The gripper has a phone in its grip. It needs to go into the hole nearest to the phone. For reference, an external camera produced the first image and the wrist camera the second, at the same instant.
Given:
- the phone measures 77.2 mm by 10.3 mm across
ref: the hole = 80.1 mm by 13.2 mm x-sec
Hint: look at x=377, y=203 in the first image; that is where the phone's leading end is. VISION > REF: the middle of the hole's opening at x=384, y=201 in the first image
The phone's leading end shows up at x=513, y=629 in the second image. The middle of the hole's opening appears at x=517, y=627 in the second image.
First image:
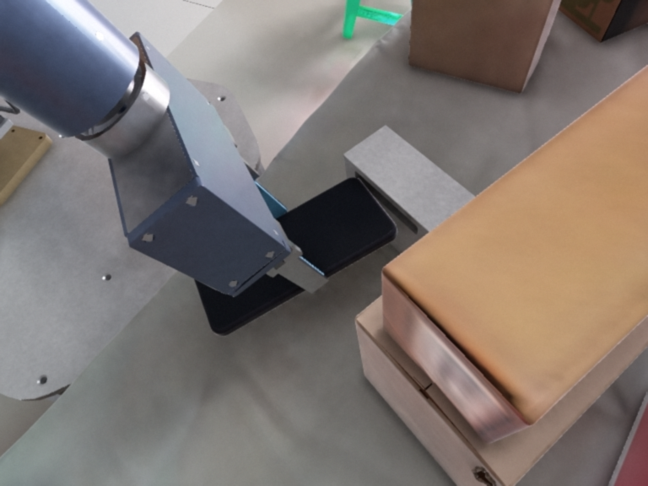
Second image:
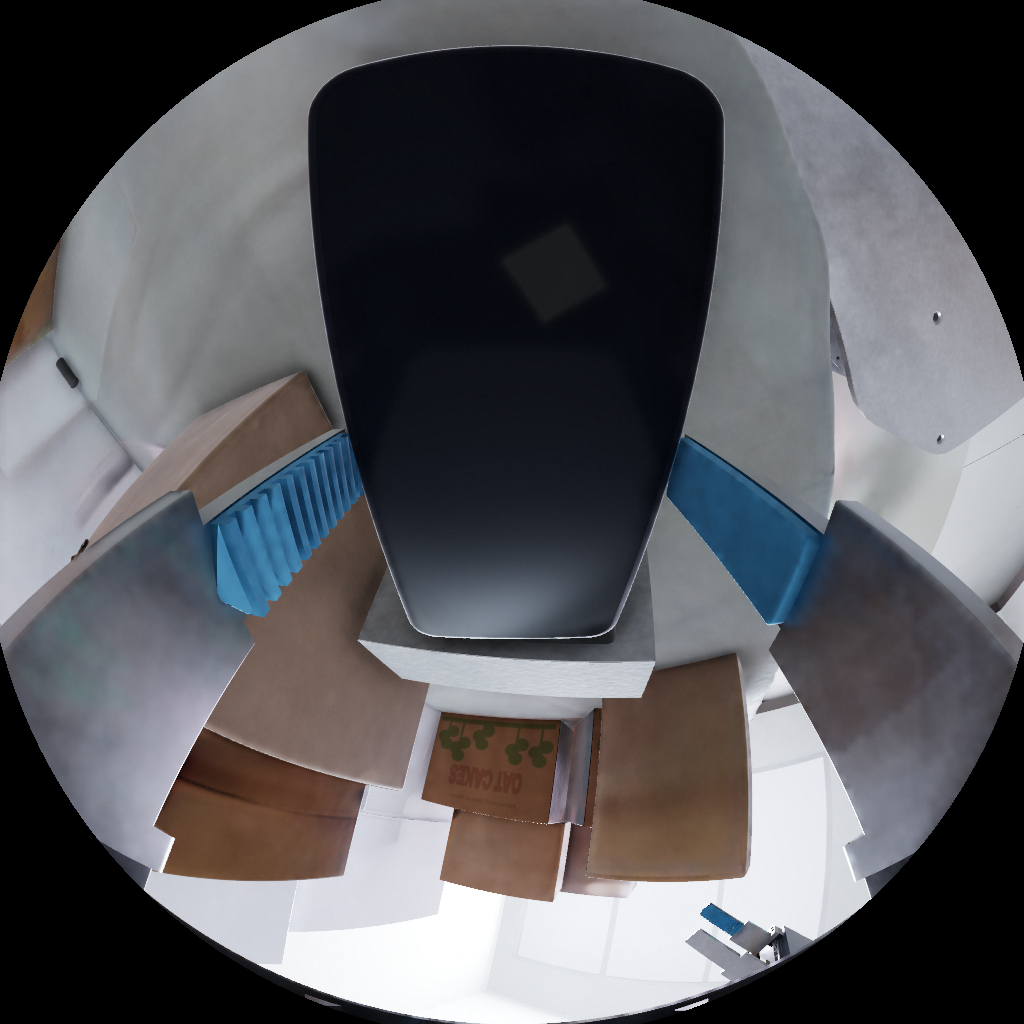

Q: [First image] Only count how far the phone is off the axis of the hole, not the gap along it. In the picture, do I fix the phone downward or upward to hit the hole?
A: Fix it downward in the picture.
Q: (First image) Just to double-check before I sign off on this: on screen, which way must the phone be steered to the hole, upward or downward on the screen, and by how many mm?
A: Downward, 2.7 mm
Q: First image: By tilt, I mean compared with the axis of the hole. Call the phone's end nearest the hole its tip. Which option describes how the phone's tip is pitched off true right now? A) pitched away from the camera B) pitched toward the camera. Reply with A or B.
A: B
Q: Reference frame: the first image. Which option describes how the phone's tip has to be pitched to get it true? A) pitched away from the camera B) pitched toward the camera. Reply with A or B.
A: A
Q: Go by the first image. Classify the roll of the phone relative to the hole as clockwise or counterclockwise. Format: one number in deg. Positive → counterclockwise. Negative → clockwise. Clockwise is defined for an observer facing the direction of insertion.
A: +9
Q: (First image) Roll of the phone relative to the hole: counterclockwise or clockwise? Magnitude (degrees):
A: Counterclockwise, 9°
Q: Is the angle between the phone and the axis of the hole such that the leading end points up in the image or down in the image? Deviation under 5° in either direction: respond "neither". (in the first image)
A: Down
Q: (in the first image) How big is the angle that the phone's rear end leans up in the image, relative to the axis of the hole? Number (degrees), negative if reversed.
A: +7
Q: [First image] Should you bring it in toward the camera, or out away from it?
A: Out away from it
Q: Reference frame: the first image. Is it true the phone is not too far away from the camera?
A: Yes
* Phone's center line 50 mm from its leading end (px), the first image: x=326, y=231
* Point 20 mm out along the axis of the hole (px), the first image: x=367, y=214
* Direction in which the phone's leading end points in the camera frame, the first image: [0.87, -0.49, 0.06]
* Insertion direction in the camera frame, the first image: [0.78, -0.58, 0.22]
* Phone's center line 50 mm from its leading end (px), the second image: x=514, y=538
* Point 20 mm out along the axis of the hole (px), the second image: x=507, y=602
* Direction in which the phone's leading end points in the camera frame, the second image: [0.00, 0.76, 0.65]
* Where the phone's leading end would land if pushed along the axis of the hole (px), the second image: x=516, y=638
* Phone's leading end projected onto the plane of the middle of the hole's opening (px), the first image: x=384, y=198
